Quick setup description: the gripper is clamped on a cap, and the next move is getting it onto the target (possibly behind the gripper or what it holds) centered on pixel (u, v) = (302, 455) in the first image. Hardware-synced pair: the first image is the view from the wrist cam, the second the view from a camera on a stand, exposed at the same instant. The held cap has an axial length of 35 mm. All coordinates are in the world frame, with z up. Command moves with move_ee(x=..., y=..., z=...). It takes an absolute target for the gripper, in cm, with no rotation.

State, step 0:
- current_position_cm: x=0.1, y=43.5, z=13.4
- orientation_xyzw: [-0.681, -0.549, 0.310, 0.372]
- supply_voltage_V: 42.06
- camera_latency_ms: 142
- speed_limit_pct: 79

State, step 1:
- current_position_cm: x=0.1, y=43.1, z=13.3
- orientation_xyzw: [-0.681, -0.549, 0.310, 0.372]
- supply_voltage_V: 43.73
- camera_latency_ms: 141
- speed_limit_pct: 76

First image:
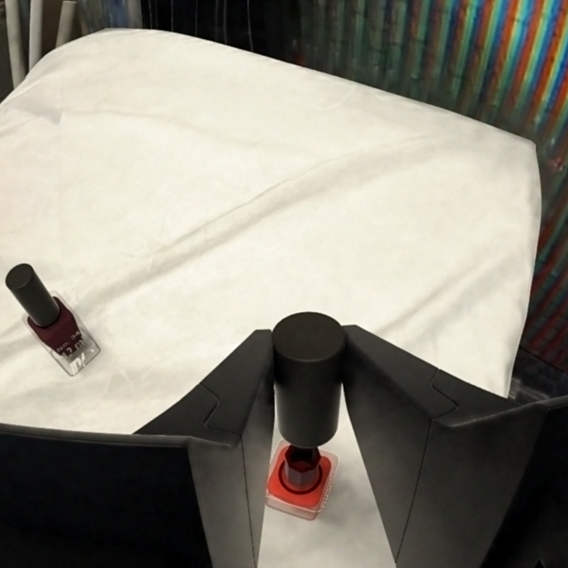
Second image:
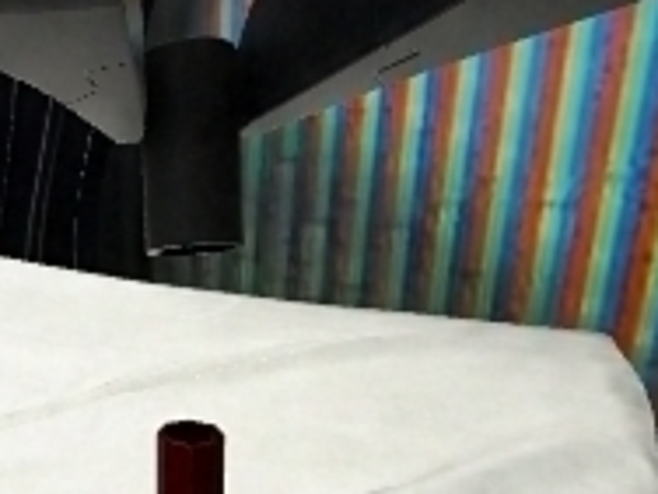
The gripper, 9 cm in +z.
move_ee(x=0.1, y=43.1, z=22.3)
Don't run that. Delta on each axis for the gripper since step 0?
x=0.0, y=-0.4, z=-0.1
